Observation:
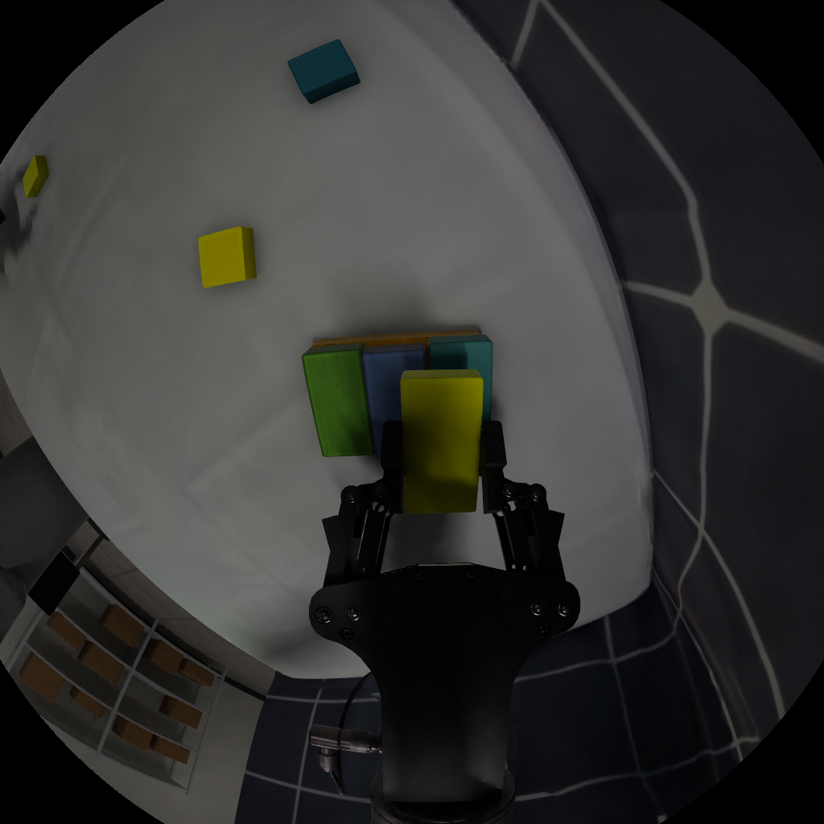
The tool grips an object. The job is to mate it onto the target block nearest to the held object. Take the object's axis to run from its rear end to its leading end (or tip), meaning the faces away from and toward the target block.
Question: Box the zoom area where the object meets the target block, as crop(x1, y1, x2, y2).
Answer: crop(340, 290, 600, 550)
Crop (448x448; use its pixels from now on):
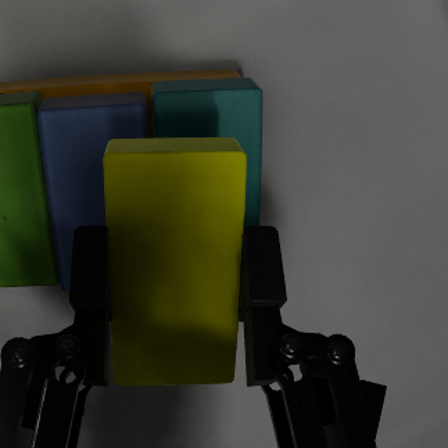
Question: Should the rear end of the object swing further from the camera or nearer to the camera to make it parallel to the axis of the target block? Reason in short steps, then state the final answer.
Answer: Leading end at (173, 255)
10 mm back along its center line: (174, 272)
If it were straight, that would be at (175, 276)
The difference has a component of 3.7 px nearer to the camera
At about 3.6 px/mm, that's 3.7 / 3.6 = 1.0 mm
Its rear end leans asin(1.0 / 10) = 6° that way, so its leading end points further from the camera
So: Further
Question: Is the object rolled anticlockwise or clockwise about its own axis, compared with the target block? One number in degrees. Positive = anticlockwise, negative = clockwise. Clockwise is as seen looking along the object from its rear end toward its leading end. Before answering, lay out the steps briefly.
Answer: Across its leading end, its midline runs from (112, 256) to (233, 254)
Matched to the target block, that would run from (112, 257) to (233, 252)
So it's rolled about 2° clockwise
So: -2
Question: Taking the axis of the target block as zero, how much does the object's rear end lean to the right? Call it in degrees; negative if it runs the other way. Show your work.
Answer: Leading end at (173, 255)
10 mm back along its center line: (174, 272)
If it were straight, that would be at (175, 276)
The difference has a component of 1.0 px to the left
At about 4.24 px/mm, that's 1.0 / 4.24 = 0.2 mm
Its rear end leans asin(0.2 / 10) = 1° that way, so its leading end points to the right
So: -1
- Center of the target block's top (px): (99, 205)
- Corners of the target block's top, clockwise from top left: (34, 109), (147, 102), (156, 288), (59, 293)
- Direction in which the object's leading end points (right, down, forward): [0.04, -0.34, 0.94]
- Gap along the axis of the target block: 28.0 mm
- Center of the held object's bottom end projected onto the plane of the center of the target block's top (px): (167, 207)
